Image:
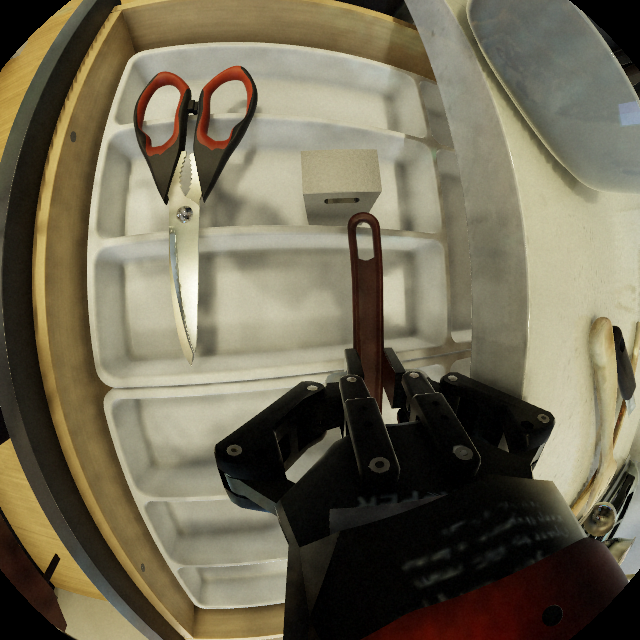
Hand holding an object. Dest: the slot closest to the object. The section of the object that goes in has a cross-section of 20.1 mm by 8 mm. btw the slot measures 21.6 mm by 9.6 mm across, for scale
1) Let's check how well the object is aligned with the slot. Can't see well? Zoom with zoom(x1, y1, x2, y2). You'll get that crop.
zoom(280, 180, 420, 320)
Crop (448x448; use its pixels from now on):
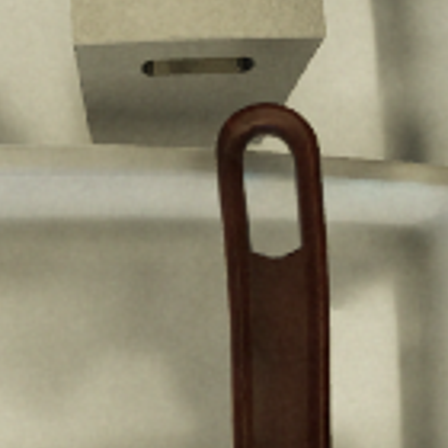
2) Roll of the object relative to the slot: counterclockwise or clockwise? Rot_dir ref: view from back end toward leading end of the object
counterclockwise
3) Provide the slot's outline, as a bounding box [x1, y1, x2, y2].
[140, 56, 258, 76]
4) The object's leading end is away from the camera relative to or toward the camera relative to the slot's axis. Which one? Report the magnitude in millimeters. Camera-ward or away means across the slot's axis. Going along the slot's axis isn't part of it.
away, 1.7 mm
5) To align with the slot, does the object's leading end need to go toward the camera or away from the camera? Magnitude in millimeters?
toward, 1.7 mm
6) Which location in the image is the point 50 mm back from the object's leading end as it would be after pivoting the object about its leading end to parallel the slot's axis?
(281, 365)
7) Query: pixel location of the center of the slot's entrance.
(198, 66)
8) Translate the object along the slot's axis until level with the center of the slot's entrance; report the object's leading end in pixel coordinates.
(259, 65)
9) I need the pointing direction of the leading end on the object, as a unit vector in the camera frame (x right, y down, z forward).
[-0.05, -0.99, -0.10]
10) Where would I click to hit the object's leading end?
(263, 103)
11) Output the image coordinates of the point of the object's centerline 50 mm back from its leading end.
(279, 365)
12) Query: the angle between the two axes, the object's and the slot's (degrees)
1°
